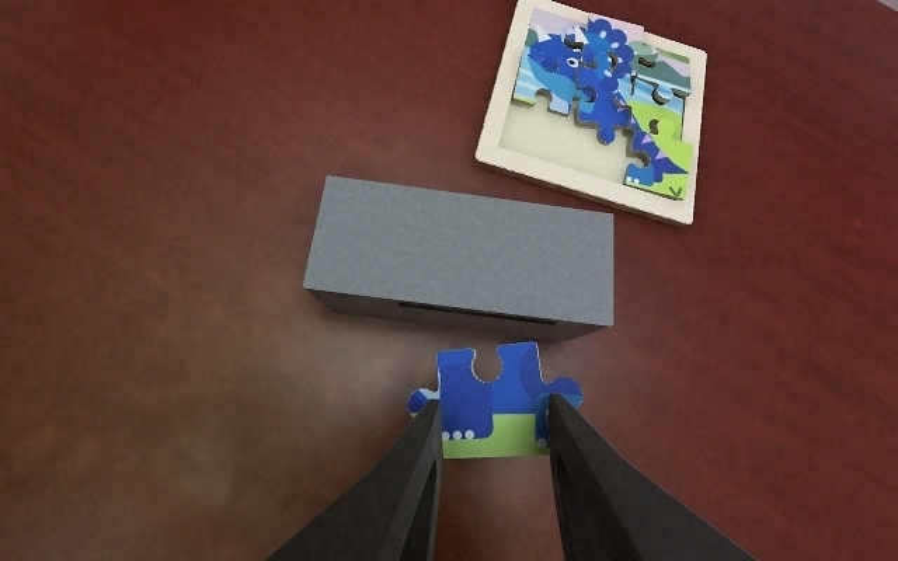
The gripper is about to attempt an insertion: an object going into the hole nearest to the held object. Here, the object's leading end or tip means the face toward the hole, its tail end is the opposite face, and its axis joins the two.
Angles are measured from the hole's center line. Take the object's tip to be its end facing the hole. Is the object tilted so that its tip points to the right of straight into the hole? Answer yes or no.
no
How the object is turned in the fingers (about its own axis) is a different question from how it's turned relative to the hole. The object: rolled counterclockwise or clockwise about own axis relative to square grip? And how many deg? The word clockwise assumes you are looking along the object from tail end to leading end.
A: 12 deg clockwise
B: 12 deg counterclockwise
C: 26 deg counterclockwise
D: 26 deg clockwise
B
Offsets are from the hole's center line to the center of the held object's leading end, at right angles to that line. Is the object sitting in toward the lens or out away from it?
in
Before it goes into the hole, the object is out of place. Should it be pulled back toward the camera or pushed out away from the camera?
Pushed out
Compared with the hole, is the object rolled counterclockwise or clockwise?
Counterclockwise
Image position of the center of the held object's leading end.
(485, 347)
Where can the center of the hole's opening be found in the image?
(477, 314)
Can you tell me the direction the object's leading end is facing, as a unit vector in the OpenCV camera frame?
[-0.07, -0.95, 0.29]
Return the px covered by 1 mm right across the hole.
3.0
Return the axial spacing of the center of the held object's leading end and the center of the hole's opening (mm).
12.3
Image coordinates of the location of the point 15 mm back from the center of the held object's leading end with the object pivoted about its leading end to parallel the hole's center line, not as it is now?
(481, 400)
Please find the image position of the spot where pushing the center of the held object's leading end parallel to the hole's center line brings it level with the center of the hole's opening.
(489, 306)
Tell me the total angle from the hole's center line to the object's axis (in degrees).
10
